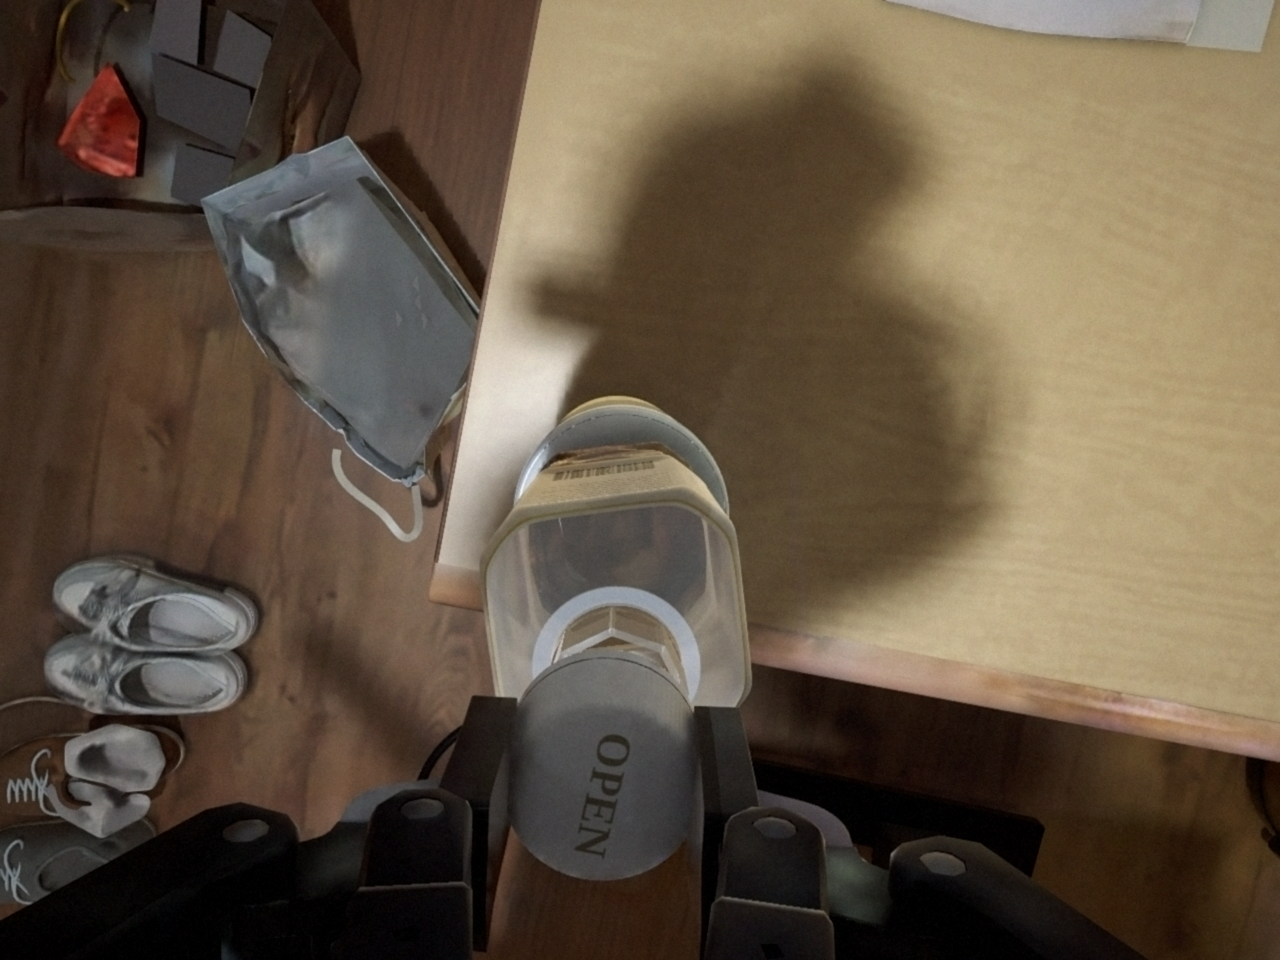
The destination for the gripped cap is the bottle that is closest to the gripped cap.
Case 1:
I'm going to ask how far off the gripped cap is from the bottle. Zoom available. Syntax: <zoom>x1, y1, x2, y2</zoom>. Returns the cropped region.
<zoom>400, 600, 760, 960</zoom>
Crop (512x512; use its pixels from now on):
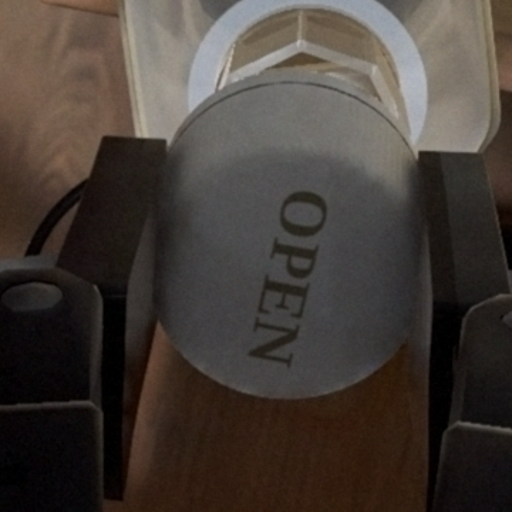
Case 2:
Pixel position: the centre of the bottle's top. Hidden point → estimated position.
[306, 142]
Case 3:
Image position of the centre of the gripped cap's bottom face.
[291, 192]
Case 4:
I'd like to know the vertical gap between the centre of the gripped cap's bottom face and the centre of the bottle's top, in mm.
9 mm
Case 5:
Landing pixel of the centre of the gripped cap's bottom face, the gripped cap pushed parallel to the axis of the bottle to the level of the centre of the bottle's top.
[292, 167]
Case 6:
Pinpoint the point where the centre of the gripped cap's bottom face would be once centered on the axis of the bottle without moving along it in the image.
[305, 166]
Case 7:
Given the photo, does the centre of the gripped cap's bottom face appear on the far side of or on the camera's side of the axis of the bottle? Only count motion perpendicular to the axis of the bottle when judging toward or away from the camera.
Far side
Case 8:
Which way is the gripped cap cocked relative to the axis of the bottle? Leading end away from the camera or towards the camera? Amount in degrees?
Towards, 6°
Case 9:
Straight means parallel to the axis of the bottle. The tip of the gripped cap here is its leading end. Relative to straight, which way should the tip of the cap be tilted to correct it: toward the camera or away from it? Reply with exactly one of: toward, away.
away
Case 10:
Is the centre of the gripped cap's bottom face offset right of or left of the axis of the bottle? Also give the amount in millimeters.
Left, 2 mm
